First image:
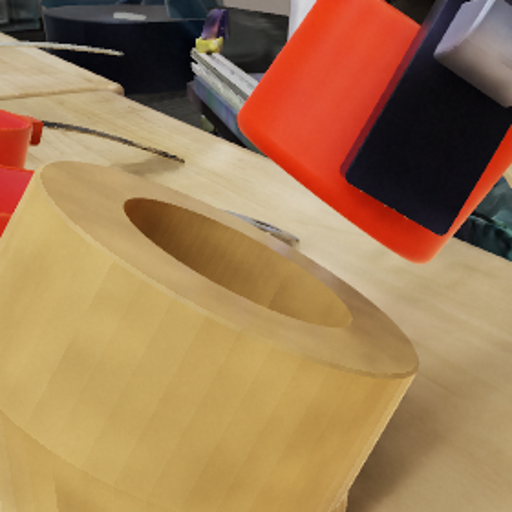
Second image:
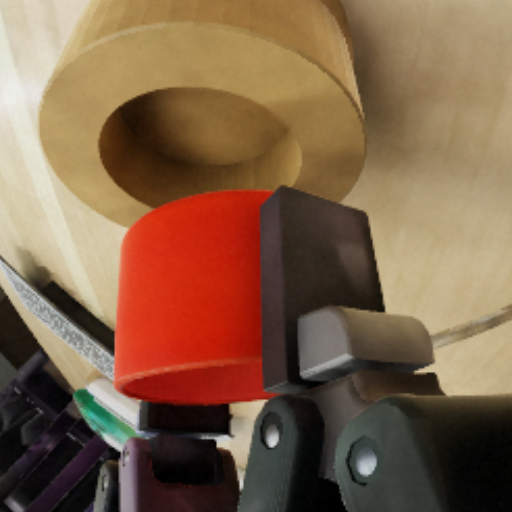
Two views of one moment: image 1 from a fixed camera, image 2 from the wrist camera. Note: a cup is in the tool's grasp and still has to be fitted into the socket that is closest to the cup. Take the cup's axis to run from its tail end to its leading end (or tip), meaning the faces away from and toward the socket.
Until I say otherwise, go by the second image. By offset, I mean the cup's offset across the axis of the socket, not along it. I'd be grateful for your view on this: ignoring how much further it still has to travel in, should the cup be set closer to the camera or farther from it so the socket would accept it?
closer
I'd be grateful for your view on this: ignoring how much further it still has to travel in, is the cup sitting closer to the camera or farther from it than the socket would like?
farther
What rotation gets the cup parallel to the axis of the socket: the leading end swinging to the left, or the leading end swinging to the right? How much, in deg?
right, 8°
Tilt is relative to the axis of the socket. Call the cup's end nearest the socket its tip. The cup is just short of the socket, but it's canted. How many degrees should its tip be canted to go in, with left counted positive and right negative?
-8°
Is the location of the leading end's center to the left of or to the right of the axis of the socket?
right
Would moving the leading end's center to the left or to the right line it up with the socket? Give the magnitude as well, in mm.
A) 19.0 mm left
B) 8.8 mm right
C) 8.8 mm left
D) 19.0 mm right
C
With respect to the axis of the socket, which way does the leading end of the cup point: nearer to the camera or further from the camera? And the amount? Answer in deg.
nearer, 4°
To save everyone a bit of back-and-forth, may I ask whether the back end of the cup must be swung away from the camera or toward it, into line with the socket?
Toward
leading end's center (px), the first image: [328, 197]
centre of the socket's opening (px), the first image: [242, 259]
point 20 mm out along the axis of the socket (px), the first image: [288, 177]
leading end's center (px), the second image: [228, 241]
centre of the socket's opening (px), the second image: [198, 163]
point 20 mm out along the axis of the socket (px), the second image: [191, 229]
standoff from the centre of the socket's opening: 20.2 mm
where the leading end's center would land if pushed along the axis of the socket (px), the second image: [231, 175]
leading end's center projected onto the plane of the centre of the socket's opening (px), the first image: [282, 279]
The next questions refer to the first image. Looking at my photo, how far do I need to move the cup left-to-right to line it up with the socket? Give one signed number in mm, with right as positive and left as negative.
-9.4 mm
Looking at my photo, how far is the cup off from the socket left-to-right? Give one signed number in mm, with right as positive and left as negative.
+9.4 mm
